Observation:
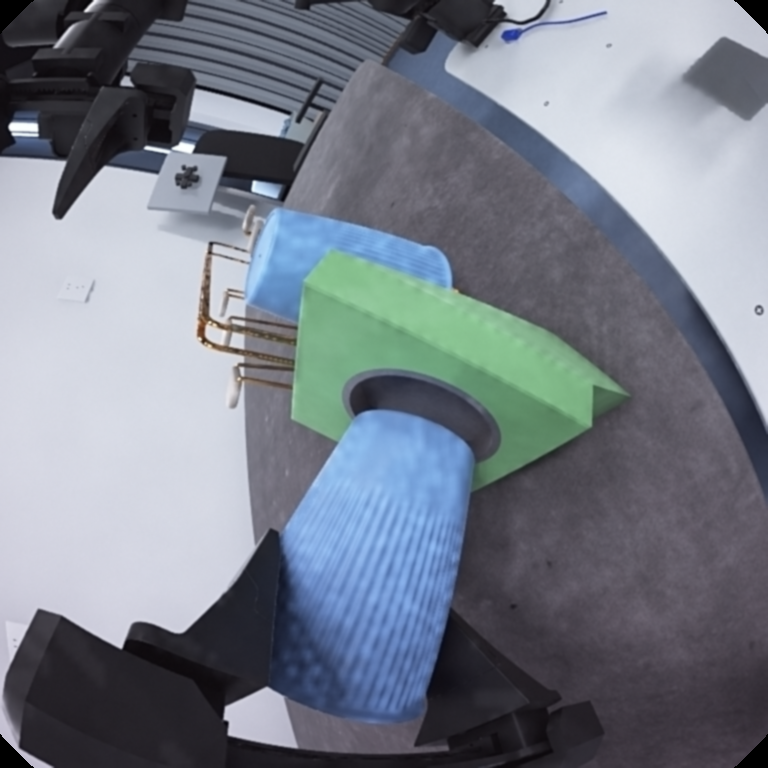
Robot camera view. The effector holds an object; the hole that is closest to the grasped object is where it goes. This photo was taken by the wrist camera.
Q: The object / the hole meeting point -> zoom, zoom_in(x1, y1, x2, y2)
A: zoom_in(180, 290, 620, 730)
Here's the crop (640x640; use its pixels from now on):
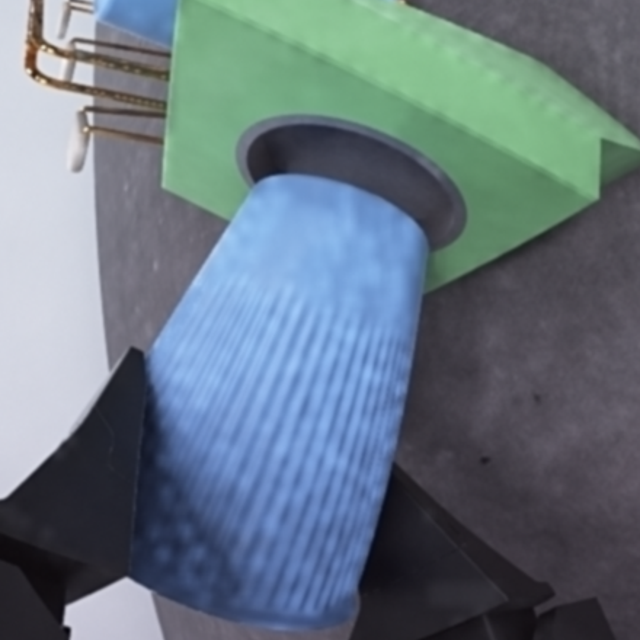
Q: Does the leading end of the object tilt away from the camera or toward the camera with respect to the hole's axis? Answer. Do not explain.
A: toward
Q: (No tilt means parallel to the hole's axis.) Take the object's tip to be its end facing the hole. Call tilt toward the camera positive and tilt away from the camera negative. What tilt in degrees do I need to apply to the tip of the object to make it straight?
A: -3°
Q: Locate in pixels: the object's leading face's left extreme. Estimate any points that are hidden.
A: (253, 191)
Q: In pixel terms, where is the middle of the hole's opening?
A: (346, 196)
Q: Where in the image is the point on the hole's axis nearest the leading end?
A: (343, 204)
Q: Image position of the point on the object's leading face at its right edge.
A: (425, 253)
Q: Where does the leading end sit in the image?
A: (339, 222)
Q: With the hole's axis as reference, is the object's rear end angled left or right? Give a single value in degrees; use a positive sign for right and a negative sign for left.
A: 1
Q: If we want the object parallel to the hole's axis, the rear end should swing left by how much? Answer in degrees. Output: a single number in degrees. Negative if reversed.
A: 1
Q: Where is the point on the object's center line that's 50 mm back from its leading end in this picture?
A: (281, 376)
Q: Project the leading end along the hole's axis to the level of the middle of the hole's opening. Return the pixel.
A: (341, 215)
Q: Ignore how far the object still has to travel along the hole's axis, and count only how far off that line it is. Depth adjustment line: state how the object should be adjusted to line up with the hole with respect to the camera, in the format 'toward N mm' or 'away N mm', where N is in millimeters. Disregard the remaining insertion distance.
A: toward 12.8 mm
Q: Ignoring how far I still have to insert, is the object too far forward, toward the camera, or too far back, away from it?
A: It's too far back.
